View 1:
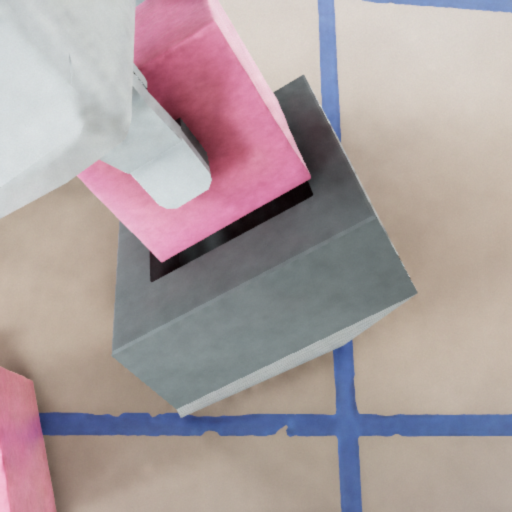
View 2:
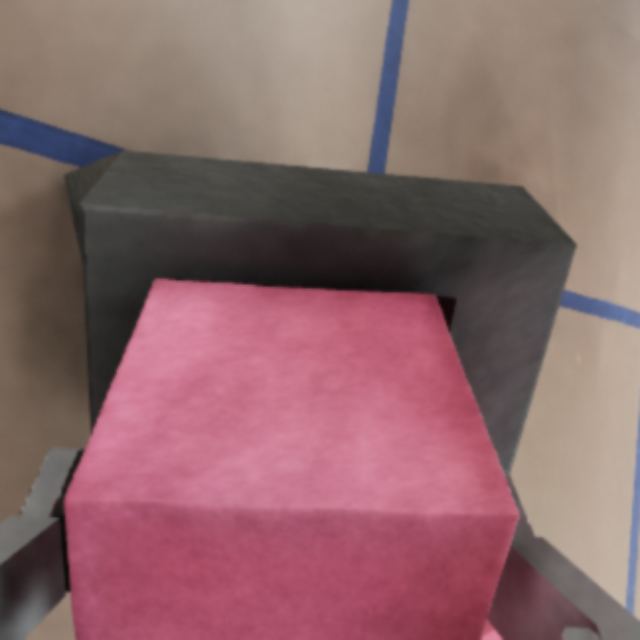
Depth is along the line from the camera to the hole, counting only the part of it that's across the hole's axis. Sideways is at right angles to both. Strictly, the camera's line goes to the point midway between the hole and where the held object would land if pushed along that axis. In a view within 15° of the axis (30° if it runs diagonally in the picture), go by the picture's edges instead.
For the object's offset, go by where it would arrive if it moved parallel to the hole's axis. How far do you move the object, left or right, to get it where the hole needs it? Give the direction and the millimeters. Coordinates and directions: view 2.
2.9 mm right
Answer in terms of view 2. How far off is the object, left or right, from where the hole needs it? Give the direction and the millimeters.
2.9 mm left
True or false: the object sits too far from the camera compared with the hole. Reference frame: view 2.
False
